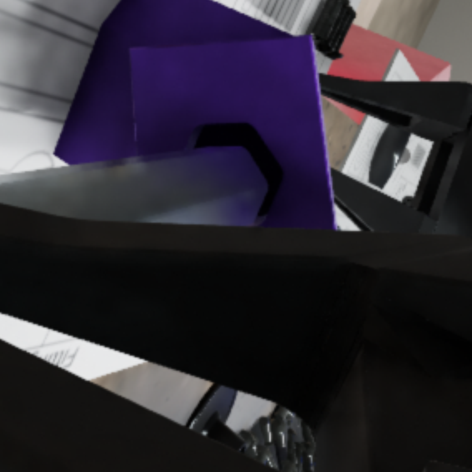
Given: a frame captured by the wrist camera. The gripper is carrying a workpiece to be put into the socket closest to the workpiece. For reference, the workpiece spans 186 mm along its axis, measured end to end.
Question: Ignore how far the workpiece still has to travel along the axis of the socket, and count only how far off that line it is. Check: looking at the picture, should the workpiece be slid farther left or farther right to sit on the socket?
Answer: Farther left
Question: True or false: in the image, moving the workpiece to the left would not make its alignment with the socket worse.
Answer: True
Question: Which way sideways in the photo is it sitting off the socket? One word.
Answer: right
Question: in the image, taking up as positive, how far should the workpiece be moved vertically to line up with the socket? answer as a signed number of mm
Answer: +1.9 mm
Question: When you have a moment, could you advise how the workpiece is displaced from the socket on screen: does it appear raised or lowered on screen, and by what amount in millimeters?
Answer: Lowered, 1.9 mm
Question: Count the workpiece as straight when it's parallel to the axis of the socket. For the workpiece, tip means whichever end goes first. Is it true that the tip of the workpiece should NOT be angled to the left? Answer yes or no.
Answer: no
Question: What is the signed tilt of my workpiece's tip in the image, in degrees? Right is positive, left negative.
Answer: 18°
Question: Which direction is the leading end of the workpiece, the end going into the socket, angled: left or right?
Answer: right
